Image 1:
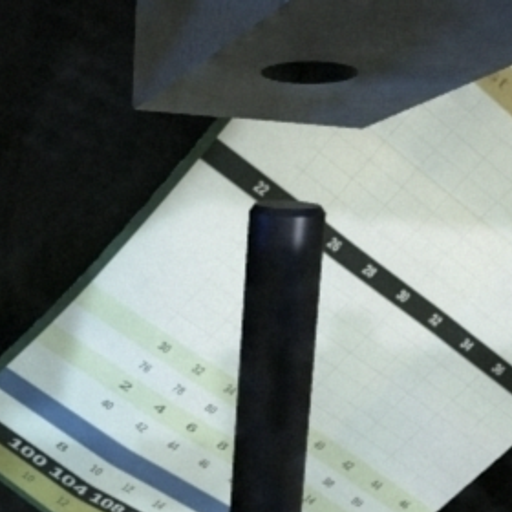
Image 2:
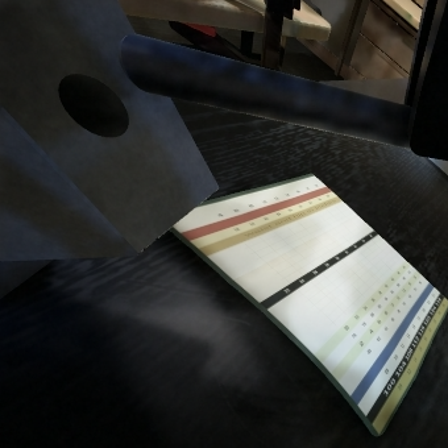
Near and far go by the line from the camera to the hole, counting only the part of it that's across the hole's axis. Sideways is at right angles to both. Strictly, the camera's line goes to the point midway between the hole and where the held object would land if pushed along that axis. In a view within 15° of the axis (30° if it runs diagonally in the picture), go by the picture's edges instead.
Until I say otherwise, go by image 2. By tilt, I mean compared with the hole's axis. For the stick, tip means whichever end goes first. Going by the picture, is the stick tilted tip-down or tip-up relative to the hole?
tip-up
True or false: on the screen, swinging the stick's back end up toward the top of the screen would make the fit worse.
False
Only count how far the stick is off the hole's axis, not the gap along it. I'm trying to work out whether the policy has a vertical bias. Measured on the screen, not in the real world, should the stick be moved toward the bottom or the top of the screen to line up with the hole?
Bottom
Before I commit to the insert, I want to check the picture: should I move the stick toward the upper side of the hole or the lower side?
Move it toward the lower side in the picture.
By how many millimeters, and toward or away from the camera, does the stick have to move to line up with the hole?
6 mm away from the camera.
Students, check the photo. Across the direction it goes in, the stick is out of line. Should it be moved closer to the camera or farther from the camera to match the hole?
Farther
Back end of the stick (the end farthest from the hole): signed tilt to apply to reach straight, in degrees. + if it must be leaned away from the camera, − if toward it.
-6°
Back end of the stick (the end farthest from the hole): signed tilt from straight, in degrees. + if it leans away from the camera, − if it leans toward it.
6°
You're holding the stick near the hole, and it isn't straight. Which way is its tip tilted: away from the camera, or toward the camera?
toward
